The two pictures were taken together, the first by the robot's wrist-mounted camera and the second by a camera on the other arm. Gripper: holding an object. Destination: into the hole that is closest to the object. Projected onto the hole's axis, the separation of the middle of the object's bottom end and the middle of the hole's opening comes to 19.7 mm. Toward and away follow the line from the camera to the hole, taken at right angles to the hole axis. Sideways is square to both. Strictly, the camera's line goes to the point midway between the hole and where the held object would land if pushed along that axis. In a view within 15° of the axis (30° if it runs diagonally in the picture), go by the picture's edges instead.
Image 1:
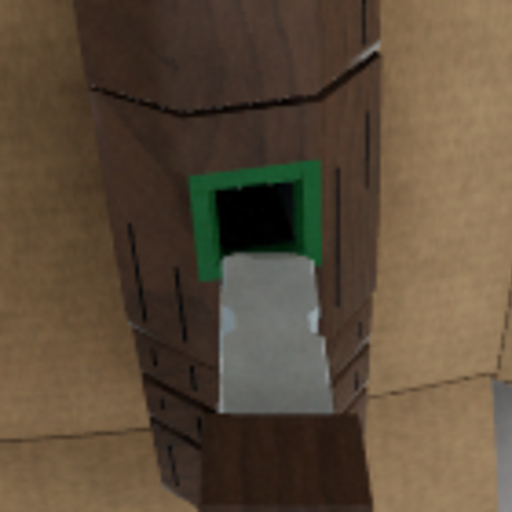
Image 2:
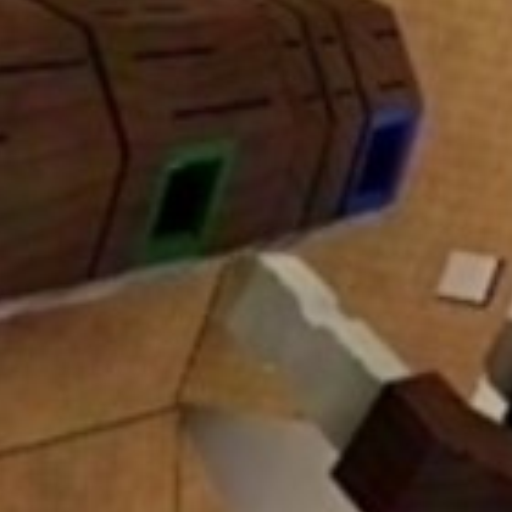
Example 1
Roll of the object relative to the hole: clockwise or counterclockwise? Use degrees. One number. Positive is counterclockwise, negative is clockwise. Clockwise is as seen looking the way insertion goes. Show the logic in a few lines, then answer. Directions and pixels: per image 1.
Across its leading end, its midline runs from (228, 276) to (300, 278)
Matched to the hole, that would run from (228, 279) to (300, 275)
So it's rolled about 6° clockwise
Answer: -6

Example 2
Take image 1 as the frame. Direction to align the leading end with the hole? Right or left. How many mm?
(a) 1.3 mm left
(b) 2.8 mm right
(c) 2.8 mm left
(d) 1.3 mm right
d

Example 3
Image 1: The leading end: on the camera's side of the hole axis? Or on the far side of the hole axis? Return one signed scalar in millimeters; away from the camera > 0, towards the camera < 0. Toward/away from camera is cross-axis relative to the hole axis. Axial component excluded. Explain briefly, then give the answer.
Image 1: leading end at (264, 277), hole at (258, 223)
Image 2: leading end at (247, 277), hole at (186, 204)
Let g be the gap along the axis, d the offset away from image 1's camera, and s the offset to the right in image 1
s ≈ -1.3 mm
In image 1 it looks 7.6 mm out along the axis: 0.57 g + 0.82 d + 0.01 s = 7.6
In image 2 it looks 15.1 mm out along the axis: 0.85 g + 0.44 d - 0.29 s = 15.1
Solving: g = 19.5 mm, d = -4.3 mm
Answer: -4.3
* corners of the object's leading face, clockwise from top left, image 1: (229, 247), (303, 249), (297, 305), (227, 303)
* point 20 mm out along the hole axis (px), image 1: (280, 299)
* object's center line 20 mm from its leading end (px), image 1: (270, 378)
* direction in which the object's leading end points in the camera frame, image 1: [0.01, -0.41, 0.91]
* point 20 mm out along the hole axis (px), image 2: (267, 262)
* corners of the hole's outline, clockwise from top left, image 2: (173, 167), (221, 159), (197, 239), (148, 249)
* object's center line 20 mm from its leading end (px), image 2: (326, 359)
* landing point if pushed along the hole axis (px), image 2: (167, 219)
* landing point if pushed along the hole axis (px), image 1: (244, 203)
